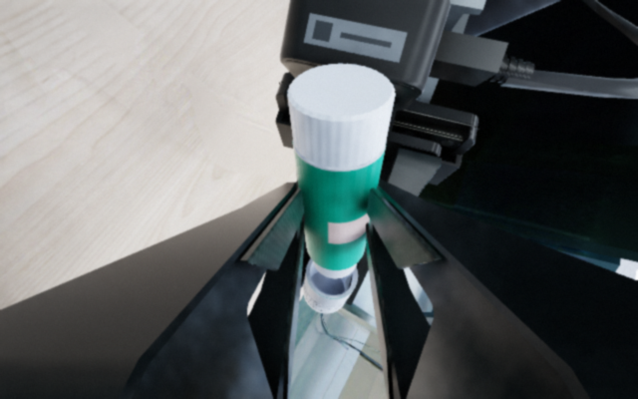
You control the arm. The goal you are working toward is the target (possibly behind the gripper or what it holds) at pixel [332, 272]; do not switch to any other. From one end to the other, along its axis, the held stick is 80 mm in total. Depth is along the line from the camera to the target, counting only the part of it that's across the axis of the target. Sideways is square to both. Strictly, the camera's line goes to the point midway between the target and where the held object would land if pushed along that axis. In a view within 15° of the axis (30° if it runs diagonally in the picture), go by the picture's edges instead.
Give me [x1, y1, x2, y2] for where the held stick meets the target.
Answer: [240, 110, 460, 330]
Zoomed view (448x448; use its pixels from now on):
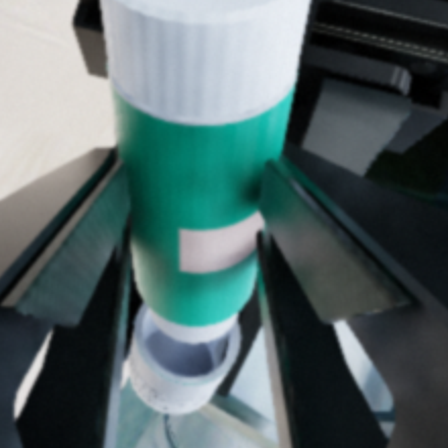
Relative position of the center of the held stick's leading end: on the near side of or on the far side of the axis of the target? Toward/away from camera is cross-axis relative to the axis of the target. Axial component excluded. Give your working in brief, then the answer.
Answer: Leading end at [193, 299], target at [188, 330]
Gap along the axis ≈ 10.6 mm
Pushed straight in, it lands at [187, 317]
Its miss has a component of 11.6 px to the far side
Scale that way ≈ 4.08 px/mm
Offset = 11.6 / 4.08 = 2.8 mm
=> far side
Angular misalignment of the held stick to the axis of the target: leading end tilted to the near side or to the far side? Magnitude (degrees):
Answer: near side, 2°
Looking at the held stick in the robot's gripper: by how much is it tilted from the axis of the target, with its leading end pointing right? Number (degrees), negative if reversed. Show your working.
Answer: Leading end at [193, 299]
50 mm back along its center line: [199, 143]
If it were straight, that would be at [242, 164]
The difference has a component of 49.0 px left
At about 6.84 px/mm, that's 49.0 / 6.84 = 7.2 mm
Its tail end leans asin(7.2 / 50) = 8° that way, so its leading end points right
=> 8
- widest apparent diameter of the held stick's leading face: 91 px
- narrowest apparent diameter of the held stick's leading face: 82 px
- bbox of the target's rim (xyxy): [141, 287, 233, 377]
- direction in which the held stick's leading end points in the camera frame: [0.03, 0.63, 0.78]
